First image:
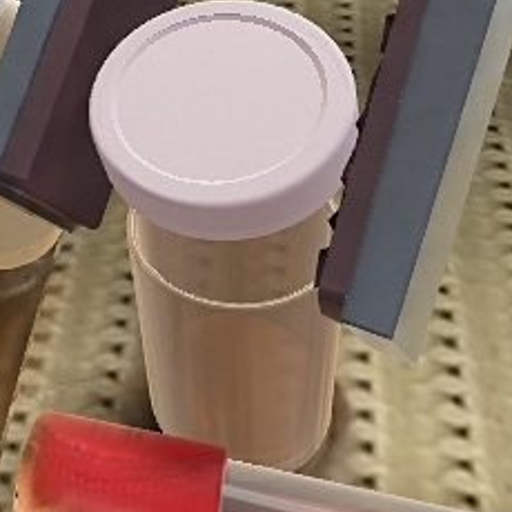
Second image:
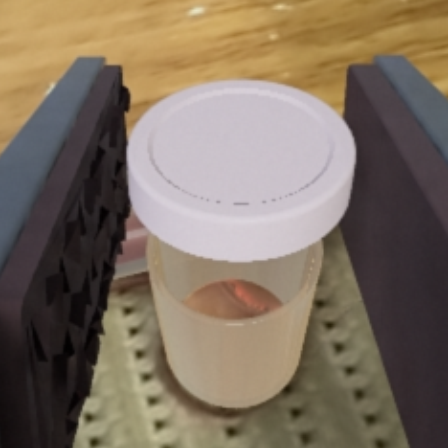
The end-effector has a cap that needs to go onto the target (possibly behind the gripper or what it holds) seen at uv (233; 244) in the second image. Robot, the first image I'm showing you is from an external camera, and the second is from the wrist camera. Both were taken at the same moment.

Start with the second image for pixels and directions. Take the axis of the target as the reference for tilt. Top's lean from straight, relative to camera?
14° away from the camera.
